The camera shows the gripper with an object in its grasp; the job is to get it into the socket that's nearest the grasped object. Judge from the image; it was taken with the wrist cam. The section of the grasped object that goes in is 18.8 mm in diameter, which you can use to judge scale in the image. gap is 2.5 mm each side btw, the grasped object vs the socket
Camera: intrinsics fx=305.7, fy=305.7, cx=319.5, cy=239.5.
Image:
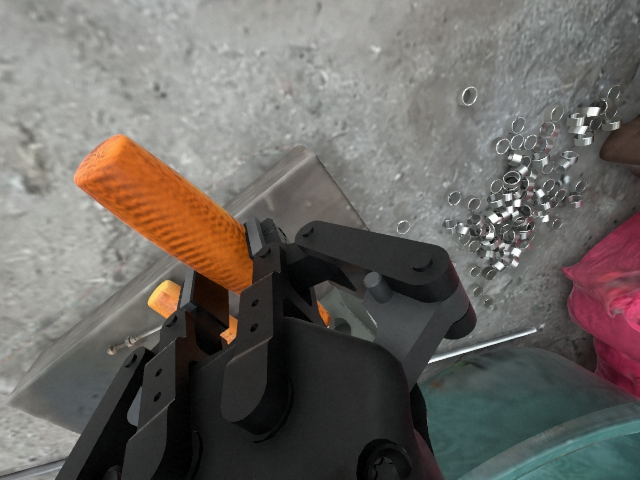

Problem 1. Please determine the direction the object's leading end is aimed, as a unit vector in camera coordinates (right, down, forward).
[0.42, 0.51, 0.75]

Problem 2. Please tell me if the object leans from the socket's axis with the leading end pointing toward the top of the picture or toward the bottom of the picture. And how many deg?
1° down

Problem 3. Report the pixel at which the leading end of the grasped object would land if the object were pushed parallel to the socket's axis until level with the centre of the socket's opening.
(327, 326)

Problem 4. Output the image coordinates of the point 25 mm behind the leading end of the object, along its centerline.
(311, 314)

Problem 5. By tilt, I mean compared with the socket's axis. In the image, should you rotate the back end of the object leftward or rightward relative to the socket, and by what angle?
Leftward, 2°

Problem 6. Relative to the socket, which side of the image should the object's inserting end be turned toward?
Right

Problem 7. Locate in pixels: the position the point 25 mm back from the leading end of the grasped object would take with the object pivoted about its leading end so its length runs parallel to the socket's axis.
(310, 315)

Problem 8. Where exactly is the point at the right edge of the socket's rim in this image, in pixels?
(351, 331)

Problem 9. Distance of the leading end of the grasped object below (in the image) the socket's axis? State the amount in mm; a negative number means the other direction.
-6.3

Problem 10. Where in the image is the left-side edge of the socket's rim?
(322, 335)

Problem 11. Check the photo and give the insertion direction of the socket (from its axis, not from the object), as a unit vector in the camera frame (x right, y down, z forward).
[0.45, 0.49, 0.74]

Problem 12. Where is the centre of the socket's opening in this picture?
(336, 333)

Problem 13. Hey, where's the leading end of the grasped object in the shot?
(325, 325)
